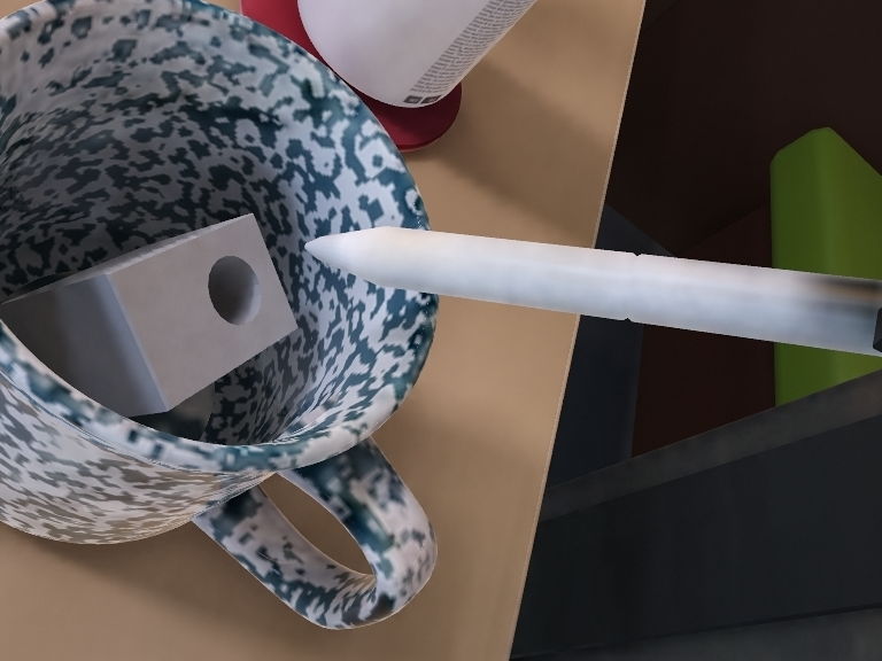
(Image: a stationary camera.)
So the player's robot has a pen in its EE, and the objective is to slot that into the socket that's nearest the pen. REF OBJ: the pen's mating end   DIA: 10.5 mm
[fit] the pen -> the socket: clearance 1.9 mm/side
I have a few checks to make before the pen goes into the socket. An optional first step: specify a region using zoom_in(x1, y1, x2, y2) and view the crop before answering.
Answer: zoom_in(50, 10, 570, 530)
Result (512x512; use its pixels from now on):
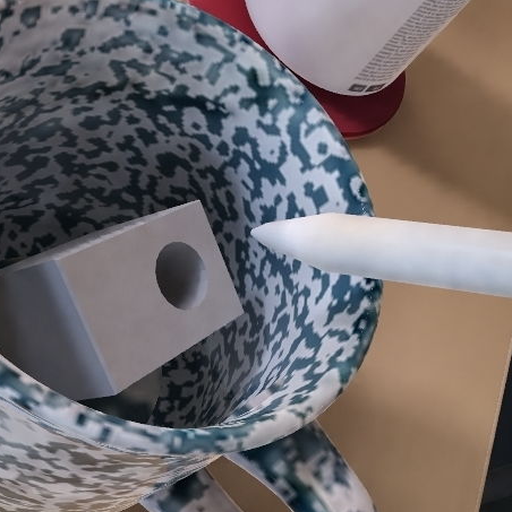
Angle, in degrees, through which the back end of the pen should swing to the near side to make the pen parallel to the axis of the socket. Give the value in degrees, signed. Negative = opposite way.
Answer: 6
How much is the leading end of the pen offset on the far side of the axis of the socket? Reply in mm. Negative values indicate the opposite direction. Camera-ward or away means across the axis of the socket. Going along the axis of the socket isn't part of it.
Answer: -4
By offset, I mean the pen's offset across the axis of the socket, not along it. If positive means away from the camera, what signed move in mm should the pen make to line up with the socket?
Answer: +4 mm
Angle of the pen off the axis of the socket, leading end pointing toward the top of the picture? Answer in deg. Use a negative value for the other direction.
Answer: 18
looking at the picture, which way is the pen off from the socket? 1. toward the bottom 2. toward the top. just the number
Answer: 2
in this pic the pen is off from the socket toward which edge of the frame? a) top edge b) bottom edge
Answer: a
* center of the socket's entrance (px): (182, 275)
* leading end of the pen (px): (252, 232)
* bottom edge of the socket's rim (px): (192, 309)
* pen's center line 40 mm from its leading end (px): (458, 258)
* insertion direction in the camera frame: [-0.83, 0.14, 0.53]
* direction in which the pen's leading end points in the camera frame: [-0.91, -0.14, 0.38]
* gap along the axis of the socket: 24 mm
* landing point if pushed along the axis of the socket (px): (161, 256)
